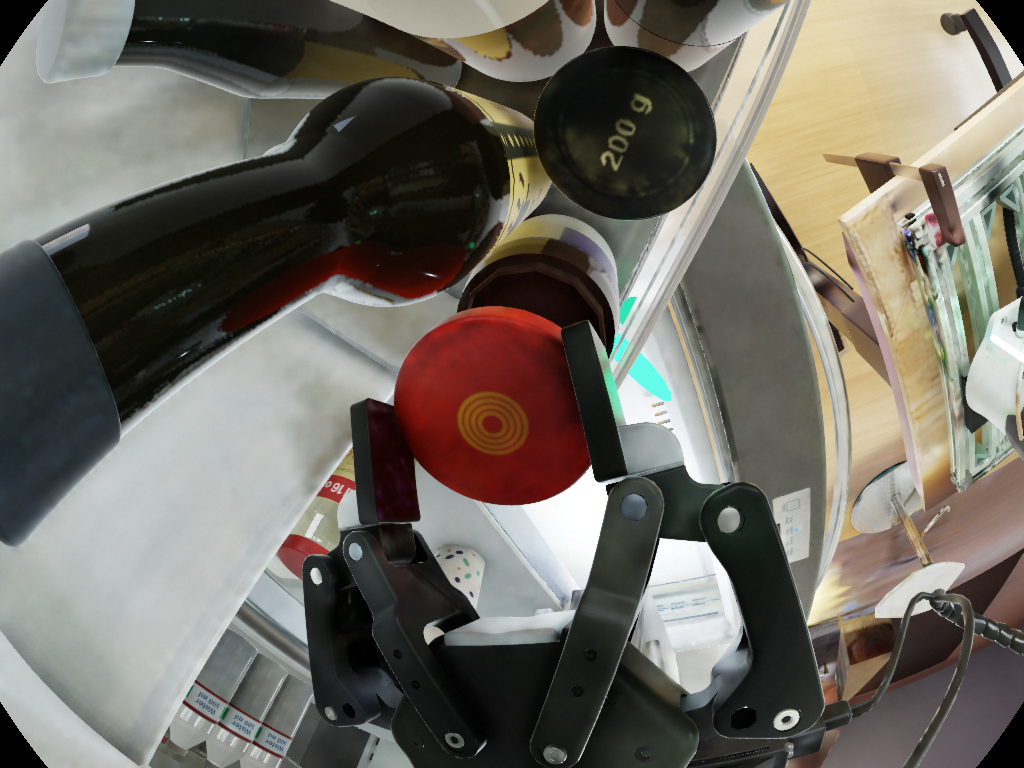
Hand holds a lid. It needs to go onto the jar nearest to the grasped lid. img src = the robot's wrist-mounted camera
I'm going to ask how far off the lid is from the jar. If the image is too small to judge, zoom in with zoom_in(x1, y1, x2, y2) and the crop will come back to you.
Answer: zoom_in(310, 250, 630, 570)
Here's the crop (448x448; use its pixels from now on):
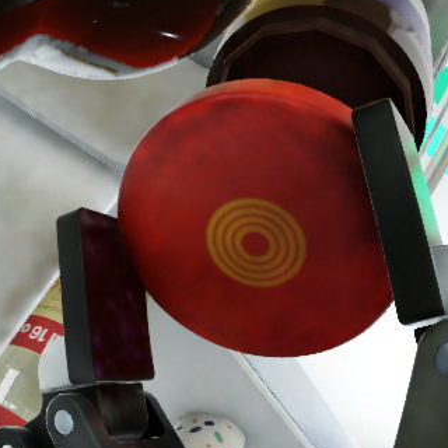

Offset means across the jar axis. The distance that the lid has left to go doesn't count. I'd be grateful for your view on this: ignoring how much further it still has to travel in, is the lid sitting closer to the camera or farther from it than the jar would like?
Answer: farther

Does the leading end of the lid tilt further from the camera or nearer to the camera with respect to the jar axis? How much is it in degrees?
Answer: Further, 6.9 degrees

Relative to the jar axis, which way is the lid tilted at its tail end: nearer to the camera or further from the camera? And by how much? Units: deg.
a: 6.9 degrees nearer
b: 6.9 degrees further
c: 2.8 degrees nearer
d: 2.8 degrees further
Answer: a
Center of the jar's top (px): (307, 126)
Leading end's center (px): (266, 219)
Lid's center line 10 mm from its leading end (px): (256, 242)
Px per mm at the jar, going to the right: 3.7
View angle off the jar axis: 27.8 degrees
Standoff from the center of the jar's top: 37.5 mm
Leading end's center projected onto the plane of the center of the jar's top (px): (300, 142)
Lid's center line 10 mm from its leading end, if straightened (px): (255, 246)
